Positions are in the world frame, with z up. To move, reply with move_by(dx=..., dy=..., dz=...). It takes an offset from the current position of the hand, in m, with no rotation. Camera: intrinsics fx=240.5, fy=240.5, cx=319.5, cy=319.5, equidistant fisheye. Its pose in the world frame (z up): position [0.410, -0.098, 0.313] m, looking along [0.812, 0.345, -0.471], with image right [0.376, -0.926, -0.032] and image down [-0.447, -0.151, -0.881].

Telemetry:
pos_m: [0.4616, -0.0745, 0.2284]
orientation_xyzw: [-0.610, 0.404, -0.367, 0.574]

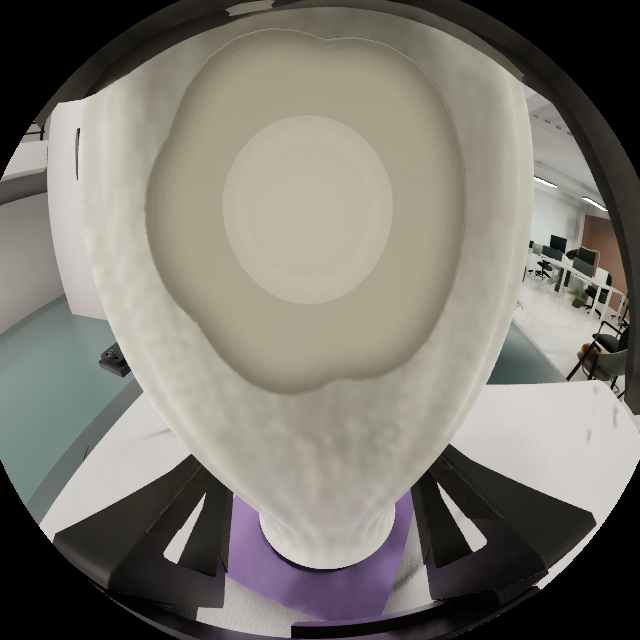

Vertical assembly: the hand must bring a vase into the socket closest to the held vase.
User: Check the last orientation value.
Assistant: [-0.610, 0.404, -0.367, 0.574]
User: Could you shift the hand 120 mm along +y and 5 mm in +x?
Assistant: move_by(dx=0.0050, dy=0.1200, dz=0.0000)
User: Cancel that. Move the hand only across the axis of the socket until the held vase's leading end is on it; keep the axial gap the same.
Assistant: move_by(dx=-0.0016, dy=0.0040, dz=0.0000)
